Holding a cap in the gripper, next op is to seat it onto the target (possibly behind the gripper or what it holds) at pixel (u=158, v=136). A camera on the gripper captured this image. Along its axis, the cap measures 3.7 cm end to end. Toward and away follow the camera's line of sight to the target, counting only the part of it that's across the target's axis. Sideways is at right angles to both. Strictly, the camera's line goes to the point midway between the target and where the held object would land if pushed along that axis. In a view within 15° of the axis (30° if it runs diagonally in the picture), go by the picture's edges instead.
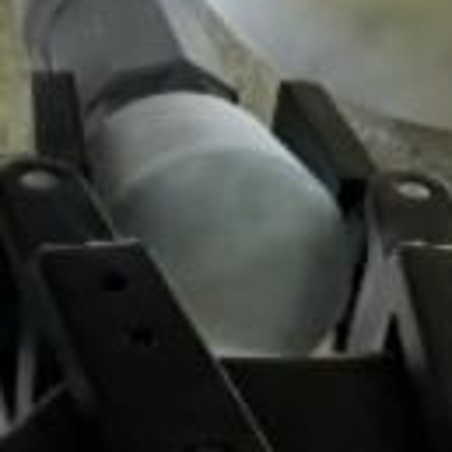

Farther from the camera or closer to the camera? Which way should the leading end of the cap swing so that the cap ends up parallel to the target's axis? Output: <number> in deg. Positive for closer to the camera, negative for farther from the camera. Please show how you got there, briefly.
If it were straight, the cap would be seen about 40° from end-on
It's seen about 19° from end-on
Its tail end leans 40 - 19 = 21° closer to the camera, so its leading end points farther from the camera
So: 21
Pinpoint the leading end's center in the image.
(177, 196)
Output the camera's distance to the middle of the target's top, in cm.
17.5 cm
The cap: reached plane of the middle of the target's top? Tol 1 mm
No
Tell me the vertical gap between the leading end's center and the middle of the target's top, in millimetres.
13.8
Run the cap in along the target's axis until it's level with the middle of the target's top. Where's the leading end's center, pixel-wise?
(158, 147)
